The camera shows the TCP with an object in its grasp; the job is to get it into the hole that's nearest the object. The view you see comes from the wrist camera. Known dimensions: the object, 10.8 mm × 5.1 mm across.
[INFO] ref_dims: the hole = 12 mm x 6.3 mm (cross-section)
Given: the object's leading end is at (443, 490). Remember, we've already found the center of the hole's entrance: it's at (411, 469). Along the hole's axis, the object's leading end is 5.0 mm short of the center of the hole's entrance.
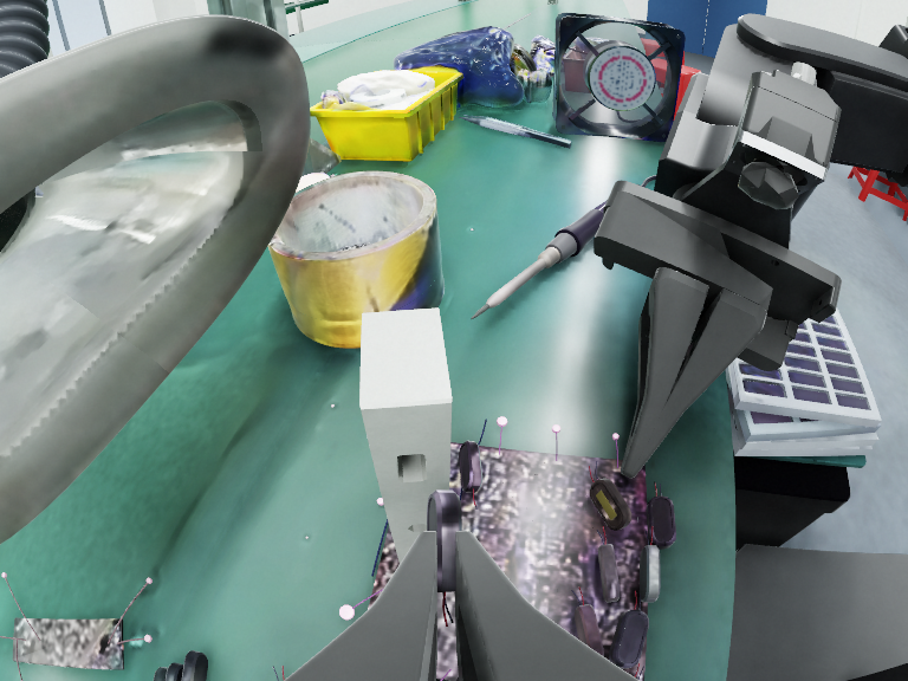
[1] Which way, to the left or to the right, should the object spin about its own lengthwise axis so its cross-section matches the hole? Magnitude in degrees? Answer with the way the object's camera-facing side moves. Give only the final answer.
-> 13 degrees left
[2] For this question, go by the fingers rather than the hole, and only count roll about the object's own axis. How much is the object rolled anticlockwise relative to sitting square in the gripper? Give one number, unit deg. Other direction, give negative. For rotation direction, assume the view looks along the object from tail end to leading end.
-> -14
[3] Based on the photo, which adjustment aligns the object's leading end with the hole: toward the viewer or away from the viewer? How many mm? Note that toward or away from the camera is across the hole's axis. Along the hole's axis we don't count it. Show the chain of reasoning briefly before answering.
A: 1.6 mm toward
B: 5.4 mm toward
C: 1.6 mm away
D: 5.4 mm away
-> Leading end at (443, 490), hole at (411, 469)
Gap along the axis ≈ 5.0 mm
Pushed straight in, it lands at (441, 469)
Its miss has a component of 3.6 px away from the viewer
Scale that way ≈ 2.25 px/mm
Offset = 3.6 / 2.25 = 1.6 mm
Answer: A
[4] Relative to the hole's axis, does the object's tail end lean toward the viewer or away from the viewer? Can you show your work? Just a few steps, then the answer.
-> If it were straight, the object would be seen about 64° from end-on
It's seen about 87° from end-on
Its tail end leans 87 - 64 = 23° away from the viewer, so its leading end points toward the viewer
Answer: Away
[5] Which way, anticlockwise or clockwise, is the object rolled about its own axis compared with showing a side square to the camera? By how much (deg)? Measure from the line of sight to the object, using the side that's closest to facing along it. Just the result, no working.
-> 14 degrees clockwise
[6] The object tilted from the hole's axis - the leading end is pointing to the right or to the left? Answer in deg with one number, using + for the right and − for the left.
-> 6
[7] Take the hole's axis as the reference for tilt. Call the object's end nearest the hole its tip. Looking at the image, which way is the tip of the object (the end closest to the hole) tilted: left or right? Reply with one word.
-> right
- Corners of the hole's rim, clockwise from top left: (394, 455), (425, 453), (427, 480), (399, 483)
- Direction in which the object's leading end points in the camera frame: [-0.01, -0.93, 0.36]
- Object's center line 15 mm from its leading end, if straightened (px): (451, 557)
